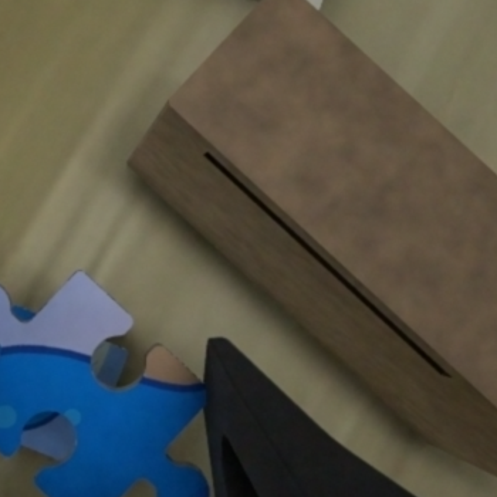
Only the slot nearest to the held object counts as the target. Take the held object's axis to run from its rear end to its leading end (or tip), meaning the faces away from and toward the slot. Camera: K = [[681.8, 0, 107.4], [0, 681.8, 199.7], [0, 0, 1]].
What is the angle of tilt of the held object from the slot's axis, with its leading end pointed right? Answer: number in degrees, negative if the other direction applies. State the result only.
1
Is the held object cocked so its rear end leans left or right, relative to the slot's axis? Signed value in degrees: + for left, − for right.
1
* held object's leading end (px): (147, 330)
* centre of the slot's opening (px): (325, 264)
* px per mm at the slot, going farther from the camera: 1.6
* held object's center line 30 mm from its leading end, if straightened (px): (20, 472)
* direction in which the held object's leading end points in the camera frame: [0.68, -0.73, 0.03]
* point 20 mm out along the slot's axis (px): (246, 356)
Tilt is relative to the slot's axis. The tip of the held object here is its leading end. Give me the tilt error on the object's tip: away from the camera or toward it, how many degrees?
Toward the camera, 5°
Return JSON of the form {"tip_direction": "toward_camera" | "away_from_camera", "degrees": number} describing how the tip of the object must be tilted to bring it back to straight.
{"tip_direction": "away_from_camera", "degrees": 5}
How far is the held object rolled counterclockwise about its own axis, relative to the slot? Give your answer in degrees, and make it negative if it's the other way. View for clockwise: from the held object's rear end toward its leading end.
-2
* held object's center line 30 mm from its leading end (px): (21, 466)
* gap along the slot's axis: 28 mm
